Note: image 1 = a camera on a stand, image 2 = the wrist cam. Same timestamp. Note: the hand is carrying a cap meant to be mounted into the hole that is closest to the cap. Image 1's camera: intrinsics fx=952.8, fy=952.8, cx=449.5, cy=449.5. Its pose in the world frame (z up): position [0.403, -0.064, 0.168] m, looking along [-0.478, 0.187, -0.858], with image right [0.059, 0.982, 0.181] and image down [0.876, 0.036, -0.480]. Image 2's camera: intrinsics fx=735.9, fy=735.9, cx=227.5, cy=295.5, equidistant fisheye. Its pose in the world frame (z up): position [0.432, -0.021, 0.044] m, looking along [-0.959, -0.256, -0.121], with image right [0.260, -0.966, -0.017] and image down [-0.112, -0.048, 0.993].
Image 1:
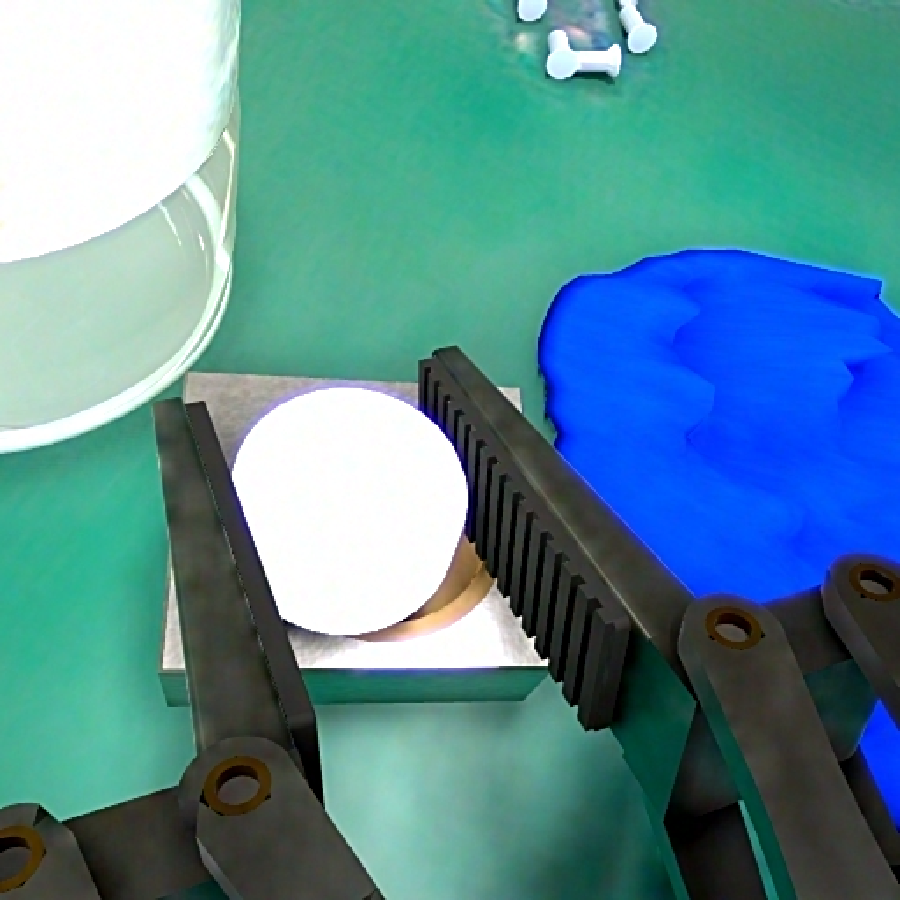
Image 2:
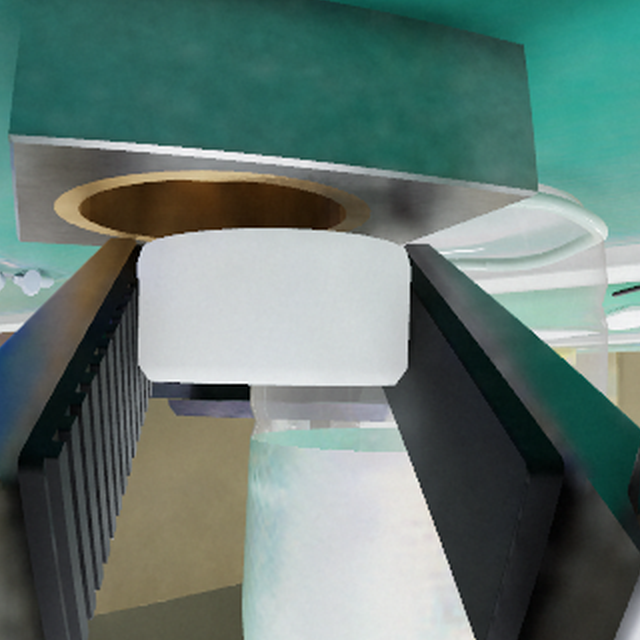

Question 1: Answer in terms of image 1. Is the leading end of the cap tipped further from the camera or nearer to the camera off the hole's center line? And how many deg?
0.9° nearer
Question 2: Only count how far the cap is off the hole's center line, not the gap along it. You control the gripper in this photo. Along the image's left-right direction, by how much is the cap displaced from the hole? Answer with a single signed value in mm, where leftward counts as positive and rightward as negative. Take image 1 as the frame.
+6 mm
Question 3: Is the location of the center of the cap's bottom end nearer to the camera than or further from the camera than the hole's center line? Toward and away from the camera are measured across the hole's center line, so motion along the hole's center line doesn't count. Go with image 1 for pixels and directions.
nearer
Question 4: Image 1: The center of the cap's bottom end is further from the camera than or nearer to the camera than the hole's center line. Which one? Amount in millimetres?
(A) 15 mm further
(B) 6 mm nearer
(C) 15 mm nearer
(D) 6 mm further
B
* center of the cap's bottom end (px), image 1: (343, 530)
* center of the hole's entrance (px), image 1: (383, 519)
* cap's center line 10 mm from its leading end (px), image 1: (348, 502)
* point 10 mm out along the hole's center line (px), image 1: (391, 493)
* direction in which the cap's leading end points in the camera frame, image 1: [-0.18, 0.49, 0.85]
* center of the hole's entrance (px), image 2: (212, 216)
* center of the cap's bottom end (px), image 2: (274, 254)
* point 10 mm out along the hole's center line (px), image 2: (210, 288)
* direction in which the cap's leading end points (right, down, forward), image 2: [0.02, -0.99, 0.11]
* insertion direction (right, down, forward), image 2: [0.02, -0.99, 0.12]
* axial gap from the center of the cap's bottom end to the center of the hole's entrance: 6 mm
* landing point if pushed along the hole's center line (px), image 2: (274, 212)
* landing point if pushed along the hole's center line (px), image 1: (340, 544)
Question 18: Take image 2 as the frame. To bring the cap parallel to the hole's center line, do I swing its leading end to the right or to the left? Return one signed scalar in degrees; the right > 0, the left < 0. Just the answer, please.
-0.2
